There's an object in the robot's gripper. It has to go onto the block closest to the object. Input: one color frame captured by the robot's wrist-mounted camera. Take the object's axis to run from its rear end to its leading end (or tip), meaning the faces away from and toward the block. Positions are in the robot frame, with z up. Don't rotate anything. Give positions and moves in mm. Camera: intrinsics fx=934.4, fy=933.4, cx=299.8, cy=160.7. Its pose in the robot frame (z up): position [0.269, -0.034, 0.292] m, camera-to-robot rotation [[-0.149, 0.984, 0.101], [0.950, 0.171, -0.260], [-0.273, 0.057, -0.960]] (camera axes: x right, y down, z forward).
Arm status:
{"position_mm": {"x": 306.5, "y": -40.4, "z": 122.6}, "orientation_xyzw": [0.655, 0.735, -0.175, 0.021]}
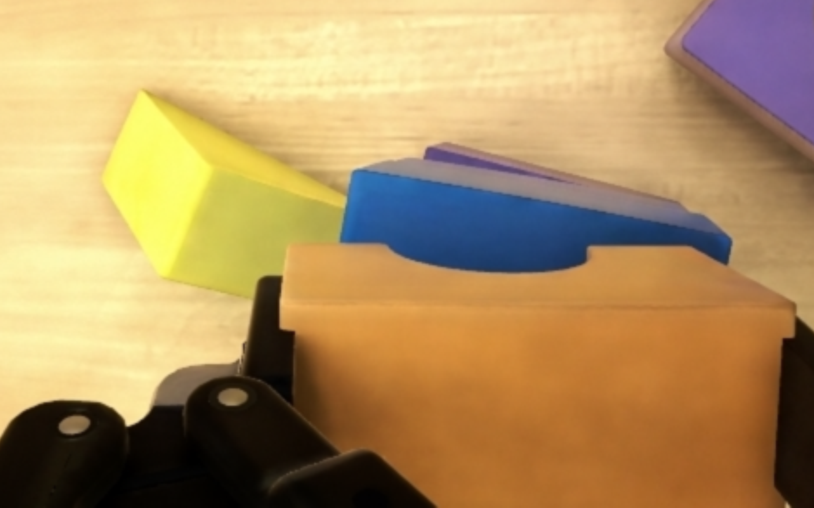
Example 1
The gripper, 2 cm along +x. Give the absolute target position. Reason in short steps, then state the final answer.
Now at {"x": 306.5, "y": -40.4, "z": 122.6}
Move by {"x": 20.0, "y": 0.0, "z": 0.0}
x: 306.5 + 20.0 = 326.5
y: -40.4 + 0.0 = -40.4
z: 122.6 + 0.0 = 122.6
Final answer: {"x": 326.5, "y": -40.4, "z": 122.6}
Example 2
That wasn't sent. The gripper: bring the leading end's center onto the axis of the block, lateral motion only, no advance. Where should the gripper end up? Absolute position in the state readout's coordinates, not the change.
{"x": 317.7, "y": -37.1, "z": 122.6}
